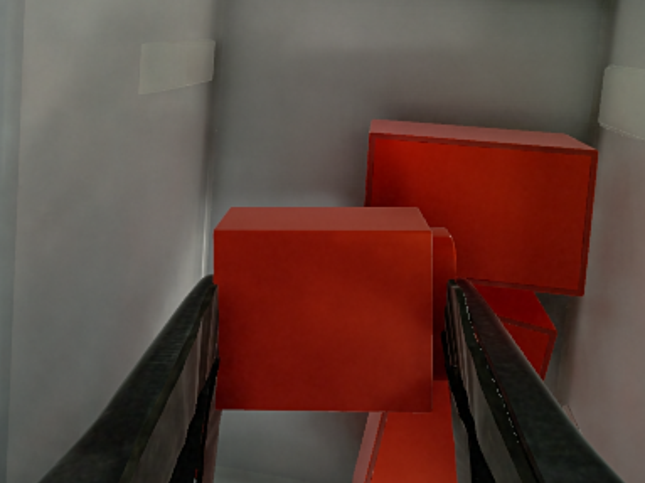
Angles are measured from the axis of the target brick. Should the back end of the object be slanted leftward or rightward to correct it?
It should be slanted leftward.

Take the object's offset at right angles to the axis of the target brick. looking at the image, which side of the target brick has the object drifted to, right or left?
left

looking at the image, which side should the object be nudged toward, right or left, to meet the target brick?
right

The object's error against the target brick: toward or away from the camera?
Away

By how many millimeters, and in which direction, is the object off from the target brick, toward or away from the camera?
9.1 mm away from the camera

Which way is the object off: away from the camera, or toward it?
away

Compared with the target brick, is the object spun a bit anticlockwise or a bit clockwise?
anticlockwise

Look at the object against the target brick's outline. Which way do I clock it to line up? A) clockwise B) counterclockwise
A

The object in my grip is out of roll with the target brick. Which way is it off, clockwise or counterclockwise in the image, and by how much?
Counterclockwise, by 4°.

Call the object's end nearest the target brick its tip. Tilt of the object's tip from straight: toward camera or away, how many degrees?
Away, 3°

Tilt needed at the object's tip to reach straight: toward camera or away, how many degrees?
Toward, 3°
